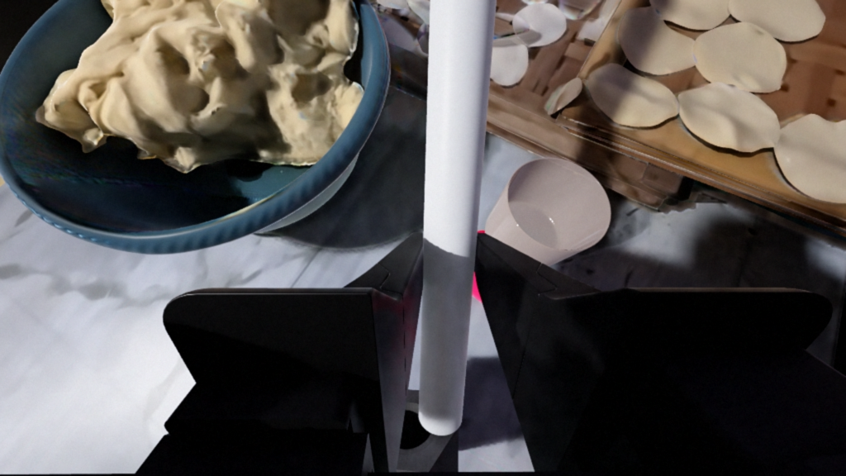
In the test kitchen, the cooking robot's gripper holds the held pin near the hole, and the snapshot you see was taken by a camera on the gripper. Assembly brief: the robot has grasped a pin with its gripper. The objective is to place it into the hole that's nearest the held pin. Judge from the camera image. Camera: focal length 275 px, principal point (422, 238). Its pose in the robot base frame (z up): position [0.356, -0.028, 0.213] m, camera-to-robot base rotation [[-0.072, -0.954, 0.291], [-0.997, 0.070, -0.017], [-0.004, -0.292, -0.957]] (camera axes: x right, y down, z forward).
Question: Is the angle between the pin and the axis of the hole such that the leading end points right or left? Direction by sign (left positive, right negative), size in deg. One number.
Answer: 3.3
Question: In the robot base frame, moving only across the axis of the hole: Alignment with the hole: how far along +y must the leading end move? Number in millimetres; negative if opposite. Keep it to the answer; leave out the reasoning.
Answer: 15
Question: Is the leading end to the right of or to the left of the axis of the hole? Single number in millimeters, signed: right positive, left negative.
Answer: 15
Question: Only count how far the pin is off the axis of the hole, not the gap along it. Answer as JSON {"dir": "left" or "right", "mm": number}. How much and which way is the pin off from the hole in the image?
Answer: {"dir": "right", "mm": 15}
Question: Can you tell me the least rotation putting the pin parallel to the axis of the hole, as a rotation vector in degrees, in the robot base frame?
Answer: [-2, 0, 3]
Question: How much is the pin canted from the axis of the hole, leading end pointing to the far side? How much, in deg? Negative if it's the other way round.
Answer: 0.4
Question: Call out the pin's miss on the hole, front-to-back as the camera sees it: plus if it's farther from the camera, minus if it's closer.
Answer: +2 mm
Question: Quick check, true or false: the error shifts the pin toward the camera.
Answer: False
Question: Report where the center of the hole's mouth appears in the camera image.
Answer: (407, 423)
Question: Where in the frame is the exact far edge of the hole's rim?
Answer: (408, 402)
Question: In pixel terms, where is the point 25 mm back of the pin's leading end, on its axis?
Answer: (442, 370)
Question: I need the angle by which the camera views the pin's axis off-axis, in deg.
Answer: 41.8°
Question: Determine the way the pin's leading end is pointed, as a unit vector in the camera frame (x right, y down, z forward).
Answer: [-0.03, 0.96, 0.27]
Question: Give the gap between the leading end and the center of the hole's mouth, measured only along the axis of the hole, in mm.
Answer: 2 mm
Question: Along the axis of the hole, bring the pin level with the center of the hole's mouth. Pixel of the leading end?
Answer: (440, 418)
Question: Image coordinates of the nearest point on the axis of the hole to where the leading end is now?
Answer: (407, 421)
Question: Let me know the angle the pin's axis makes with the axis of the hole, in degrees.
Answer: 3.3°
